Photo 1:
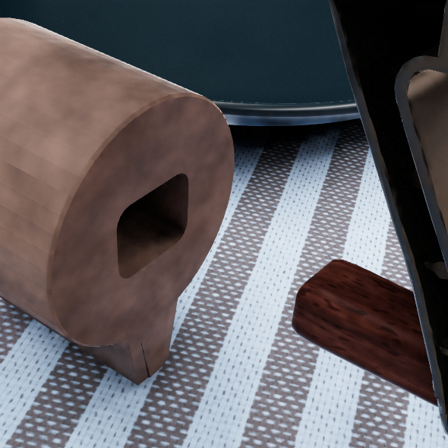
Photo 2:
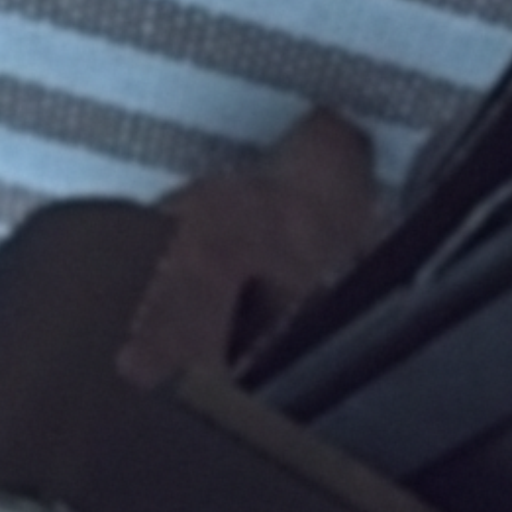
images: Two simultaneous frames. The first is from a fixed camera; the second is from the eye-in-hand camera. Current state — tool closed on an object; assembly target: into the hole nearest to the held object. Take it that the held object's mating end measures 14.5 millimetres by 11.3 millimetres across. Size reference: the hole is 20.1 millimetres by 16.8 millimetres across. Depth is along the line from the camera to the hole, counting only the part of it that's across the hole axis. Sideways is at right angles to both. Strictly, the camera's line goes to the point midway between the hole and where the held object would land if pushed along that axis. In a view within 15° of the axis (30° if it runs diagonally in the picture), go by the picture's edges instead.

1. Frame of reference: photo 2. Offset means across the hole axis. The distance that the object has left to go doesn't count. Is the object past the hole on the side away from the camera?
No

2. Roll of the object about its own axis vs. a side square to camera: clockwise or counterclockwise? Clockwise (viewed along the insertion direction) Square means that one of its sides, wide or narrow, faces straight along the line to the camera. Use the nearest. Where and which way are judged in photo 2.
counterclockwise

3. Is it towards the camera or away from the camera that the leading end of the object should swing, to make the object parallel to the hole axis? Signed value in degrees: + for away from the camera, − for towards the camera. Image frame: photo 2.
-1.0

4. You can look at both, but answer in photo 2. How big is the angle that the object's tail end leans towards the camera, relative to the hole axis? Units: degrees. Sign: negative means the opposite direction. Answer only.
1.0

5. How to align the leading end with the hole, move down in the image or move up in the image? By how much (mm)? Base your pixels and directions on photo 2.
2.2 mm down

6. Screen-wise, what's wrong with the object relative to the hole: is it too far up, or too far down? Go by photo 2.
It's too far up on the screen.

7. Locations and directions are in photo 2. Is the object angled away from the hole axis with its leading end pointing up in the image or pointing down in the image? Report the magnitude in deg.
1.2° up

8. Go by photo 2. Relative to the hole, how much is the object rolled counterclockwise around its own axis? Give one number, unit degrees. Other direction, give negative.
-6.6
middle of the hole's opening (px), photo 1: (154, 225)
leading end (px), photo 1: (311, 291)
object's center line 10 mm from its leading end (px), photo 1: (360, 316)
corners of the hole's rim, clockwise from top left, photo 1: (115, 214), (189, 166), (187, 235), (119, 285)
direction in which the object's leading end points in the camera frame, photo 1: [-0.83, -0.40, 0.40]
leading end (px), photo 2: (447, 214)
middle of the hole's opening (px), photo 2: (300, 353)
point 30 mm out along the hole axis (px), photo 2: (450, 236)
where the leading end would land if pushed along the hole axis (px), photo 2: (280, 347)
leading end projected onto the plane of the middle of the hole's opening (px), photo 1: (164, 215)

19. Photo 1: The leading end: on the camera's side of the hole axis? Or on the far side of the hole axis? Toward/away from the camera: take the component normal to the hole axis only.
far side

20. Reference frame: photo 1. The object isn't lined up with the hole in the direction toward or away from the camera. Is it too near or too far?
Too far
